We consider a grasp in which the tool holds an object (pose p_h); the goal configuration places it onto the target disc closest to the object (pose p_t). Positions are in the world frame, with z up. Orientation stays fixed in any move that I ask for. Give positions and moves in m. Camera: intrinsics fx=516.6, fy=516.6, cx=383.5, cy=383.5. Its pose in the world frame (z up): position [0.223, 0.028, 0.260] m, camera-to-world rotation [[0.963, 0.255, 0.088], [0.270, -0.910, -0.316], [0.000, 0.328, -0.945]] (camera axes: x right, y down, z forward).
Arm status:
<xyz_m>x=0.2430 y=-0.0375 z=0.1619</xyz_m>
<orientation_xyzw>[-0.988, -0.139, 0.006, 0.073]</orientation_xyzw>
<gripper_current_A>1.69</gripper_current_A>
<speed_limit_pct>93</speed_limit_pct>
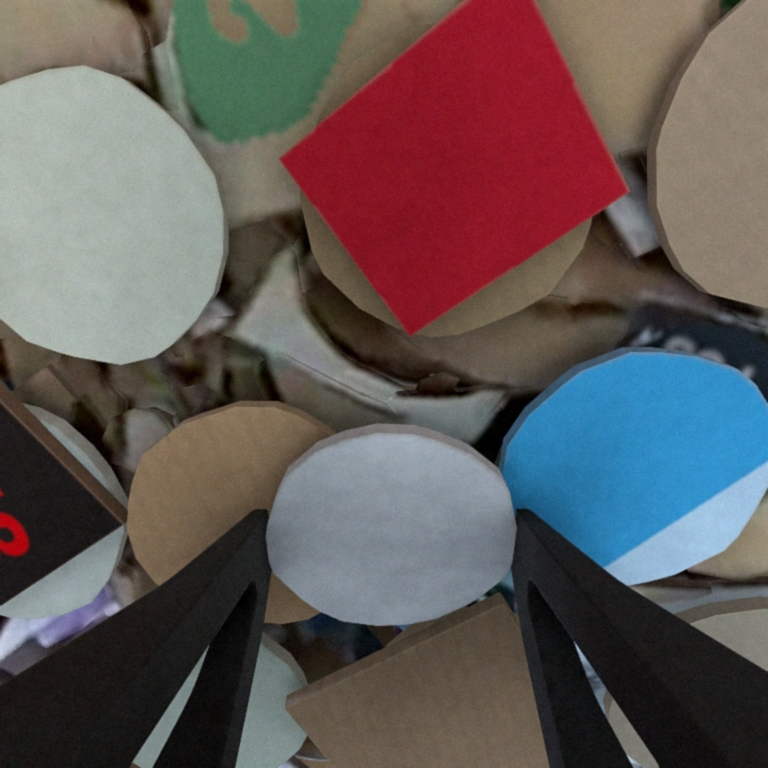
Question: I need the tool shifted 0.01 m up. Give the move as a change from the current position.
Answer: x=0.0000 y=0.0000 z=0.0100
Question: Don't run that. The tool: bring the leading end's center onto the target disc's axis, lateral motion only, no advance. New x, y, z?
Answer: x=0.2127 y=-0.0470 z=0.1619
